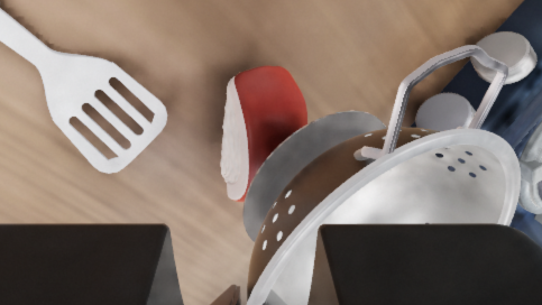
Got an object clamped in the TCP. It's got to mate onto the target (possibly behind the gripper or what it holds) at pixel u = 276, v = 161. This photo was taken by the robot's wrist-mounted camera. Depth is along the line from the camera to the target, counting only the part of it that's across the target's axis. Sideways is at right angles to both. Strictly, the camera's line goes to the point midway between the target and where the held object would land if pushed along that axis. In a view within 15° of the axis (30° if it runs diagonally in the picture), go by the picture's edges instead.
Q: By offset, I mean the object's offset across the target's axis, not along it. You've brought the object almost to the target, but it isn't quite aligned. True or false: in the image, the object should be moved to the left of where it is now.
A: True
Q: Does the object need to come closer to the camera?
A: No.
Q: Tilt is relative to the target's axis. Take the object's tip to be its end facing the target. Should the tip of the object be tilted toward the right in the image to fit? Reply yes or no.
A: no
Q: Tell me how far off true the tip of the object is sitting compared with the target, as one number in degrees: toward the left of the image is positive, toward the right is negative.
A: -4°
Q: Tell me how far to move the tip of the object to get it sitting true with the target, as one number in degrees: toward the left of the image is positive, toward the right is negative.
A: 4°
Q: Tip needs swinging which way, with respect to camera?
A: Away from the camera.
